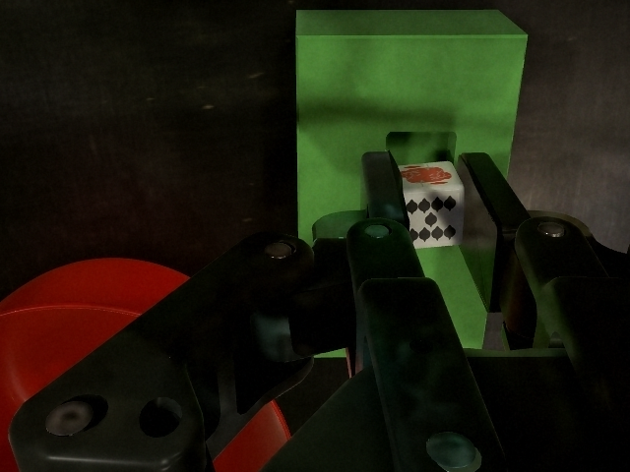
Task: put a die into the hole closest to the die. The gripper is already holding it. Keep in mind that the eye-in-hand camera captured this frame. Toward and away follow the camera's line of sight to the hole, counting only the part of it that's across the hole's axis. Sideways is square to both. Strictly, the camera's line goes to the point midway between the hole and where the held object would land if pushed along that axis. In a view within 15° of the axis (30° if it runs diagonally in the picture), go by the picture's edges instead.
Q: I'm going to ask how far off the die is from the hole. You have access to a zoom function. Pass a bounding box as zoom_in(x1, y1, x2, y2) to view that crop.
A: zoom_in(330, 80, 480, 230)
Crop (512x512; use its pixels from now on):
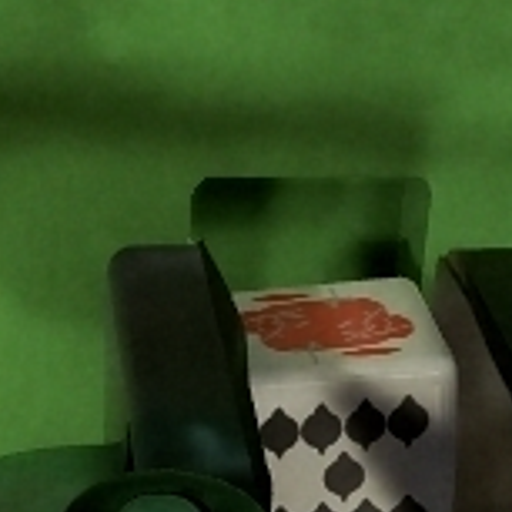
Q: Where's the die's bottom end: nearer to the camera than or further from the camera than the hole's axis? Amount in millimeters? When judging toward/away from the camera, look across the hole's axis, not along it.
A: Further, 1.7 mm
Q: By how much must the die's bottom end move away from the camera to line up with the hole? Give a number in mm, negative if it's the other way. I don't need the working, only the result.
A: -1.7
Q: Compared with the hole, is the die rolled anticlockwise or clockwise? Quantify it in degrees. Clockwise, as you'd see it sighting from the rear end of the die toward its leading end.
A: Anticlockwise, 5 degrees
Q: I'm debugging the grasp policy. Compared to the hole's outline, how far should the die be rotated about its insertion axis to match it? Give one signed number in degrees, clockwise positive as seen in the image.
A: 5°
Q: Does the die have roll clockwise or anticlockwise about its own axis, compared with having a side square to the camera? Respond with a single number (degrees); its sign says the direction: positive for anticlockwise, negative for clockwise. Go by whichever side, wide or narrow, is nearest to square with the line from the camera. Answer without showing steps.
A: -16
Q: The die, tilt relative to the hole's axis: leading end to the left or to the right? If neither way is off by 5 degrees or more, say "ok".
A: ok
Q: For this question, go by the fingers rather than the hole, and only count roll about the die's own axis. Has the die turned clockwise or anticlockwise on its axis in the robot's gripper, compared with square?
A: Anticlockwise
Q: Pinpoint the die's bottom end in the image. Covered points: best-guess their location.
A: (306, 379)
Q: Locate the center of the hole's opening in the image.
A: (303, 288)
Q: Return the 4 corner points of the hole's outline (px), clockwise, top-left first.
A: (190, 177), (433, 176), (410, 393), (179, 395)
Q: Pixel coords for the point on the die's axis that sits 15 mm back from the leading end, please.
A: (339, 470)
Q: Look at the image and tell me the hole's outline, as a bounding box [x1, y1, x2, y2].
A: [179, 176, 433, 395]
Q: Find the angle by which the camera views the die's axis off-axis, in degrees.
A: 27 degrees
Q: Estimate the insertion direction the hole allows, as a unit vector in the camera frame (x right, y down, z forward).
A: [-0.02, -0.49, 0.87]
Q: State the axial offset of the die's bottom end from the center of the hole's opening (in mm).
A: 11.5 mm
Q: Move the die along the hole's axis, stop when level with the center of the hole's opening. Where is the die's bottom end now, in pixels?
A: (285, 316)
